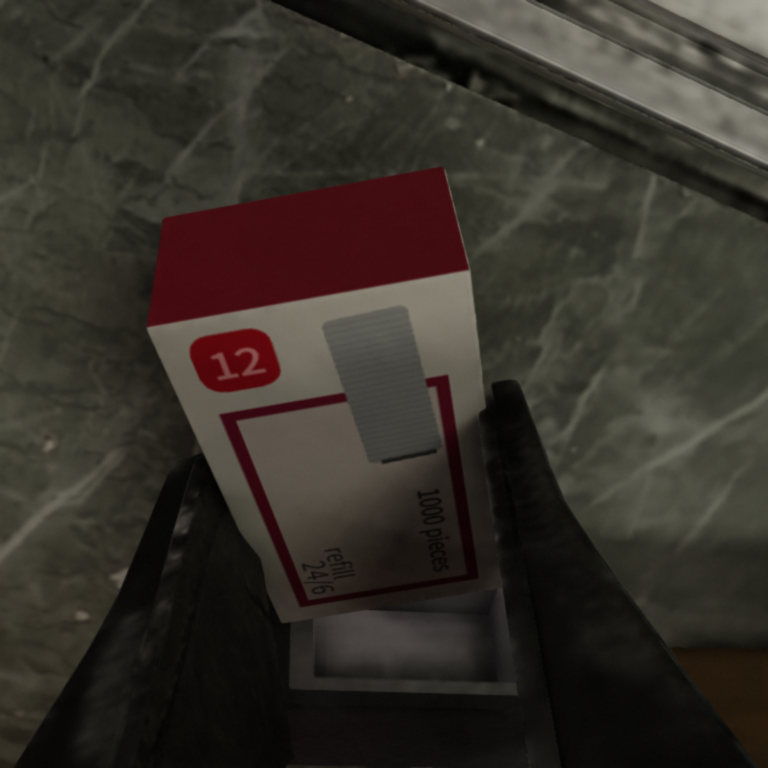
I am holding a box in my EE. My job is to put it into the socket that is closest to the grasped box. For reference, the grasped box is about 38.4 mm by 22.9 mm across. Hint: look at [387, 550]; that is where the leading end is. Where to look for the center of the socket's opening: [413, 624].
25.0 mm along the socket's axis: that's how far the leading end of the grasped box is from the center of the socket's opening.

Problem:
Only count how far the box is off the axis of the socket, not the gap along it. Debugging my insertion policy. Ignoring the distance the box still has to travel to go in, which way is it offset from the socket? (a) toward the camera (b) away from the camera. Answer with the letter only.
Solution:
a
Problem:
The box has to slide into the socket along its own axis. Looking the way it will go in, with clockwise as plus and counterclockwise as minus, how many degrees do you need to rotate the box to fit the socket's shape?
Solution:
+2.0°
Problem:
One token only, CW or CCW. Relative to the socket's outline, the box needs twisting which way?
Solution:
CW
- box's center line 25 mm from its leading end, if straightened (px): [410, 451]
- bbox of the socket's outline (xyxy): [312, 570, 520, 682]
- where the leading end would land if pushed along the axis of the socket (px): [368, 630]
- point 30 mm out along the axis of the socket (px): [441, 527]
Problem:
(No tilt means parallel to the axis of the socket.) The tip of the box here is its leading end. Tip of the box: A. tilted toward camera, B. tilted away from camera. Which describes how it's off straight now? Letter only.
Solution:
B
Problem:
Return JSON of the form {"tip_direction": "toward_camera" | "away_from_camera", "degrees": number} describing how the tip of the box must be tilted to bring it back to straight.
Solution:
{"tip_direction": "toward_camera", "degrees": 8.0}
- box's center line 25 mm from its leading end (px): [362, 460]
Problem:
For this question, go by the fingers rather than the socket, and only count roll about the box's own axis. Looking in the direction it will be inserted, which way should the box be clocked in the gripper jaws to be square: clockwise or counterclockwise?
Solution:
Clockwise
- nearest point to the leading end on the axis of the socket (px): [436, 545]
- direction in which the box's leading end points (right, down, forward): [0.15, 0.69, 0.70]
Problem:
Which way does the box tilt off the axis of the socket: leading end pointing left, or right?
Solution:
right
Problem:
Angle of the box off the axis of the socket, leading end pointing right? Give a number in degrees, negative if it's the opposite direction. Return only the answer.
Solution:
15.8
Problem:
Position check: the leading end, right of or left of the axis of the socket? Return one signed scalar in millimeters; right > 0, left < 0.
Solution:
-8.2
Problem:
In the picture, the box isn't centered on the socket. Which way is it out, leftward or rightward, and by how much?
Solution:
Leftward, 8.2 mm
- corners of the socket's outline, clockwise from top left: [313, 570], [501, 578], [520, 682], [312, 676]
